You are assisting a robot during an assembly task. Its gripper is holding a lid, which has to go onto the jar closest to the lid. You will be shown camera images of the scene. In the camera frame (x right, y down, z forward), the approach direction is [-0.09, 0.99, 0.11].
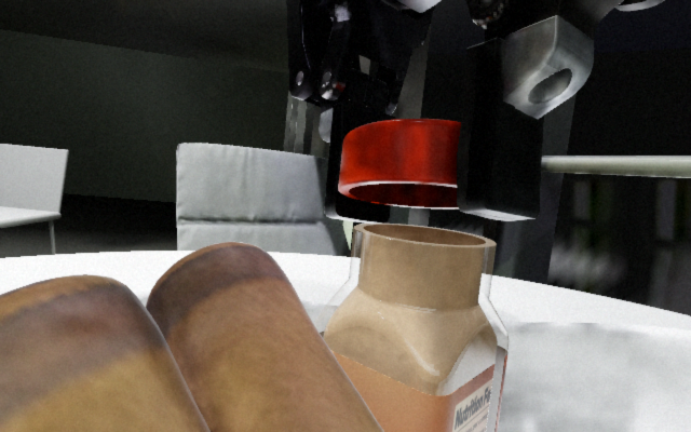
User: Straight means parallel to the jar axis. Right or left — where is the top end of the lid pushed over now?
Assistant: It is pushed over to the left.
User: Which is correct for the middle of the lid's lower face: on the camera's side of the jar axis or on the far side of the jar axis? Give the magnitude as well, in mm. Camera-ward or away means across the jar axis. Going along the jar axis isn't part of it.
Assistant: Unclear from this view: somewhere between 2.0 mm to the camera's side and 9.0 mm to the far side. A closer look or another angle would help.
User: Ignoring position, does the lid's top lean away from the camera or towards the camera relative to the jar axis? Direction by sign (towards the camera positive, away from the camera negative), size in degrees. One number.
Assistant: -12.0
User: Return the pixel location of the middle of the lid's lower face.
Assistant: (418, 197)
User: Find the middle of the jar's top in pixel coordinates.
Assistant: (422, 233)
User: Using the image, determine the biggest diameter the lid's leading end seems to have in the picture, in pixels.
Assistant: 166 px
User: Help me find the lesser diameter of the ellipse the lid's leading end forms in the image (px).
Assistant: 27 px
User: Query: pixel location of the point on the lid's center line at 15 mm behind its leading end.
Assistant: (422, 143)
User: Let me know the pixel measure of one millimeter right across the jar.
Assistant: 3.7
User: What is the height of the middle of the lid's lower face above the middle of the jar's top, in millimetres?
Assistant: 9.6 mm
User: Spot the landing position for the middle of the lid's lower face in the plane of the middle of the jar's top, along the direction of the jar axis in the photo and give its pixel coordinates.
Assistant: (414, 231)
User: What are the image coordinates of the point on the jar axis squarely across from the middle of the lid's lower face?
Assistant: (426, 198)
